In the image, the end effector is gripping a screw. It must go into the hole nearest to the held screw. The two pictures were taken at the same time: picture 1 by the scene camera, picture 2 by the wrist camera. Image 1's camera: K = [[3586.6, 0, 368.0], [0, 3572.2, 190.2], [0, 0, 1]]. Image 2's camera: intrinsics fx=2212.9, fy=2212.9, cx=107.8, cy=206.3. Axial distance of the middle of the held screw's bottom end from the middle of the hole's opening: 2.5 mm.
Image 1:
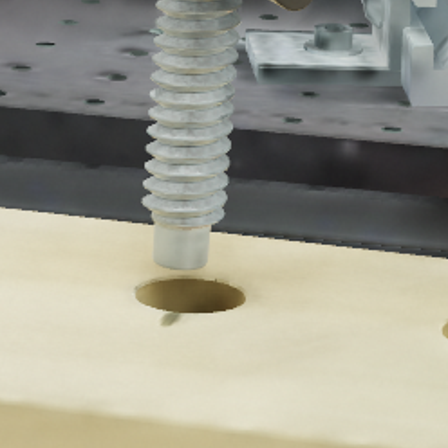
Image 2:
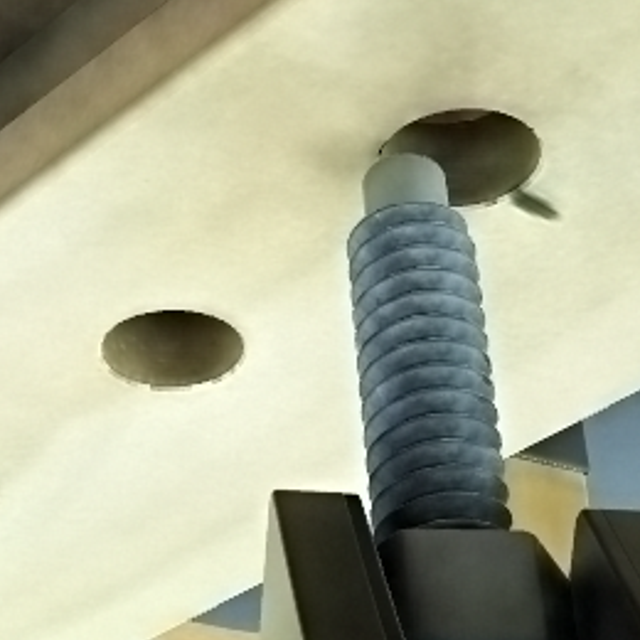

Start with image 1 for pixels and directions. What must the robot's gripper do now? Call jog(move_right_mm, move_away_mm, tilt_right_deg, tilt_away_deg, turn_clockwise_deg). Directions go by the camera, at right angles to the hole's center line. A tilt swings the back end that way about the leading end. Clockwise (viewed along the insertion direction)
jog(1.6, -5.2, -2, -1, 0)
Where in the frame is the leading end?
[179, 263]
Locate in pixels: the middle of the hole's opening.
[190, 294]
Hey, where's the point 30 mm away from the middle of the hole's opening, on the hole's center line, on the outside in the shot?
[199, 73]
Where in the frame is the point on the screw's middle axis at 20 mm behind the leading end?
[190, 117]
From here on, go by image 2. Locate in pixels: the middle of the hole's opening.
[459, 161]
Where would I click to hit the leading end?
[402, 177]
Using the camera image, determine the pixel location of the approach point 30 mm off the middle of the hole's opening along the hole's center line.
[494, 450]
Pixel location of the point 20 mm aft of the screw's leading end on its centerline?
[423, 362]
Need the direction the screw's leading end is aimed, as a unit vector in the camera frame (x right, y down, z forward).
[0.00, -0.78, 0.63]
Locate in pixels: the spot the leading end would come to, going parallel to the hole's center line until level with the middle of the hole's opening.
[400, 155]
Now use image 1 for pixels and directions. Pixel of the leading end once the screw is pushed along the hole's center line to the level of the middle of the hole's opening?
[179, 280]
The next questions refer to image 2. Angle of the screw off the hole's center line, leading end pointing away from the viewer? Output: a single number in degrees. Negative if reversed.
+2.0
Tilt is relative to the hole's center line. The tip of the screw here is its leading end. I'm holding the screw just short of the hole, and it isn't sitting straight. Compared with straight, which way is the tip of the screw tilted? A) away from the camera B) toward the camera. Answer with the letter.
A
